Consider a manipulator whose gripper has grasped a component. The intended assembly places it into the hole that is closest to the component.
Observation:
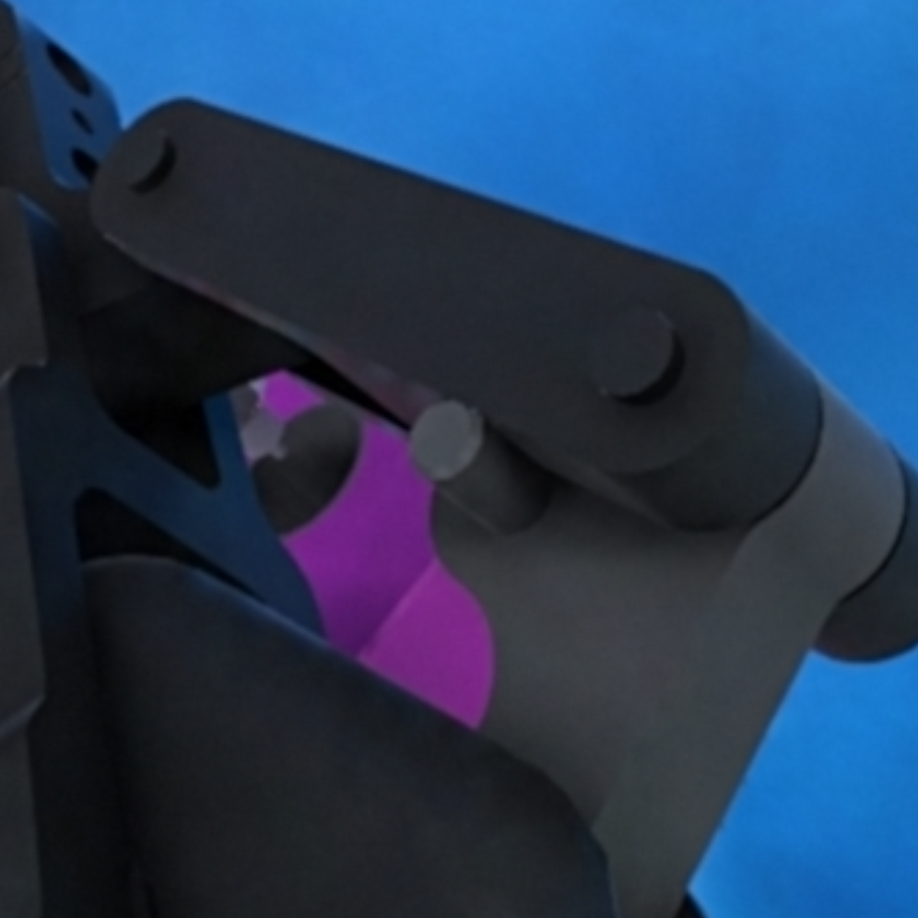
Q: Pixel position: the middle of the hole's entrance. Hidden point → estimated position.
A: [299, 469]
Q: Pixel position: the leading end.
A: [284, 455]
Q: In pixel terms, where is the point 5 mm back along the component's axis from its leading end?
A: [255, 428]
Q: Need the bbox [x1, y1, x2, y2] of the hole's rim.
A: [241, 405, 360, 536]
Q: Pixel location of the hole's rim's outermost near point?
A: [332, 500]
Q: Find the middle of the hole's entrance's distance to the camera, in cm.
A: 22.7 cm
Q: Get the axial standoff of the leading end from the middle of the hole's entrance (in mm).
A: 3.8 mm
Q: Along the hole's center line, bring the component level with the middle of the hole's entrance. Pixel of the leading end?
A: [307, 476]
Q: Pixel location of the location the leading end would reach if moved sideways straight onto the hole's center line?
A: [277, 448]
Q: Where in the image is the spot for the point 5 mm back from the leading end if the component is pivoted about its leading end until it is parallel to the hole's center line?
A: [255, 427]
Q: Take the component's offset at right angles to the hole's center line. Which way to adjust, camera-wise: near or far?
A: Far.
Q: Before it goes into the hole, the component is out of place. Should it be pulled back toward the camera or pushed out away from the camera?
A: Pushed out
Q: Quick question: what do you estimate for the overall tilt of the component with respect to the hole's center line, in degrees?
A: 1°
